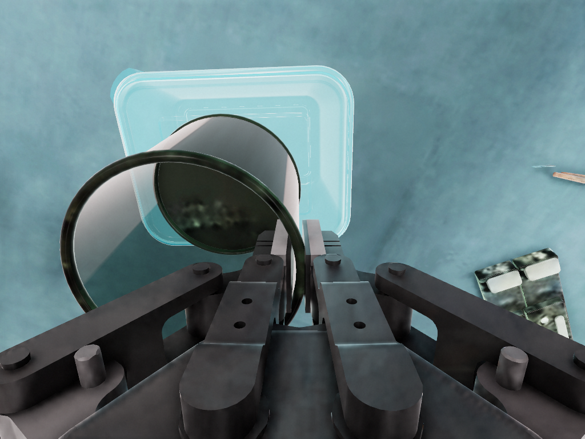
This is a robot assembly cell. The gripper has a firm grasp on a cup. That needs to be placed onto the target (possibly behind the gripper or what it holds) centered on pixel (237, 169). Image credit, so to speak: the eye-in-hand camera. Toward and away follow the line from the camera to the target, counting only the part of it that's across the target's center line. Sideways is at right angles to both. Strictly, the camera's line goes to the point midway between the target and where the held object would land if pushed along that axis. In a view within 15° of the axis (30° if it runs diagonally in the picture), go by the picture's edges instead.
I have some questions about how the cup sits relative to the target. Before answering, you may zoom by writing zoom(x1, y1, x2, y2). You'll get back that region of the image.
zoom(100, 20, 380, 300)
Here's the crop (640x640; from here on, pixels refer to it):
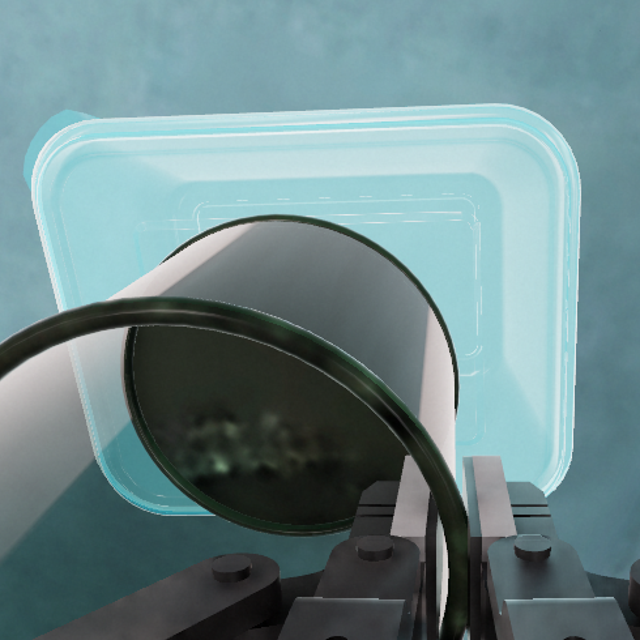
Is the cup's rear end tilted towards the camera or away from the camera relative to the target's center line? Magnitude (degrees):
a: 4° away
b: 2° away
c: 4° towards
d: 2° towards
c
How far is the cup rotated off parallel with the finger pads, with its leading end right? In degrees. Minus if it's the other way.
1
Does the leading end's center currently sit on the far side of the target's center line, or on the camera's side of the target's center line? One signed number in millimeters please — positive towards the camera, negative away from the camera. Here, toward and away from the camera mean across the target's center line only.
-4.5
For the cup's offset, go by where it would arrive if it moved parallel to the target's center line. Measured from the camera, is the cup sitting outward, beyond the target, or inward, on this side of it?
Outward
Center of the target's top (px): [315, 340]
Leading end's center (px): [292, 384]
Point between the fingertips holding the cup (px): [452, 520]
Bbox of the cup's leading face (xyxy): [124, 214, 457, 530]
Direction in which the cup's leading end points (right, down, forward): [0.02, -0.40, 0.92]
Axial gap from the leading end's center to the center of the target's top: 21.8 mm
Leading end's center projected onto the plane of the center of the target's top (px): [308, 354]
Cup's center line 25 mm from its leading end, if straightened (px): [270, 426]
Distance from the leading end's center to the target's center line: 4.5 mm
